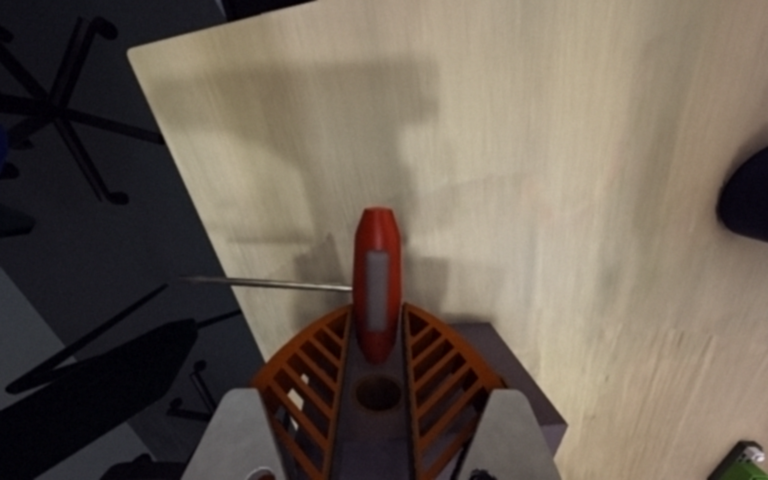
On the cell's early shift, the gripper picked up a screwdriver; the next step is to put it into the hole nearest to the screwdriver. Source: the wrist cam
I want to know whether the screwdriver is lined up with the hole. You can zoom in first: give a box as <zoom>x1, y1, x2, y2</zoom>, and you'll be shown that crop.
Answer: <zoom>260, 220, 520, 480</zoom>
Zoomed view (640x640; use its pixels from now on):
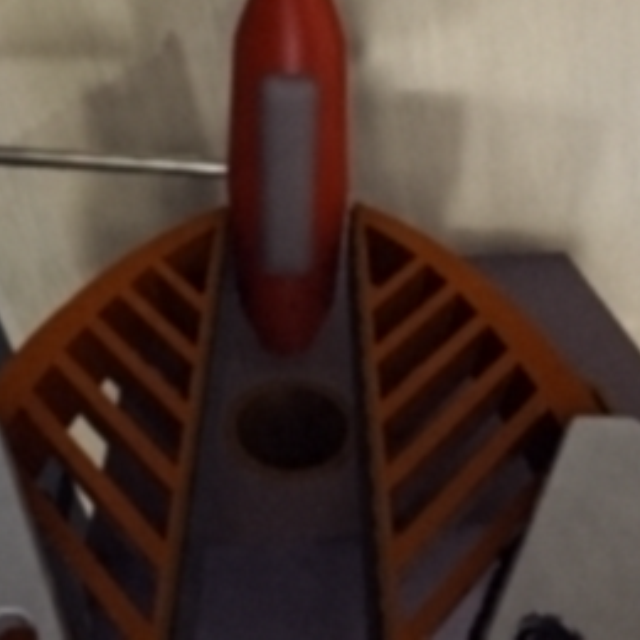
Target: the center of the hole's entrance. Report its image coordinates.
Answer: (292, 425)
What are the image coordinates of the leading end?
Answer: (285, 343)
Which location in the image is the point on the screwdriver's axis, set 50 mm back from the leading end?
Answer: (288, 144)
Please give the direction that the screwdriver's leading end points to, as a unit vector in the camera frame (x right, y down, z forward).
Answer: [-0.02, 0.95, 0.32]
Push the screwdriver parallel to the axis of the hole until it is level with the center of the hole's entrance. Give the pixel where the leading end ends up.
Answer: (284, 390)
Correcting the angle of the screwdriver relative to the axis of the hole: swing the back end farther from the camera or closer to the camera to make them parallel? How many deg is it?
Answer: Closer, 1°
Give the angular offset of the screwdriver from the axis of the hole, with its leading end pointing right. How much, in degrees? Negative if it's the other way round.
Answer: 1
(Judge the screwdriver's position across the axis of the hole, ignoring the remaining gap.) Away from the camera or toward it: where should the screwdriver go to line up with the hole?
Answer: Toward it
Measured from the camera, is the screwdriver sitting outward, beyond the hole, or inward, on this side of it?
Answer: Outward
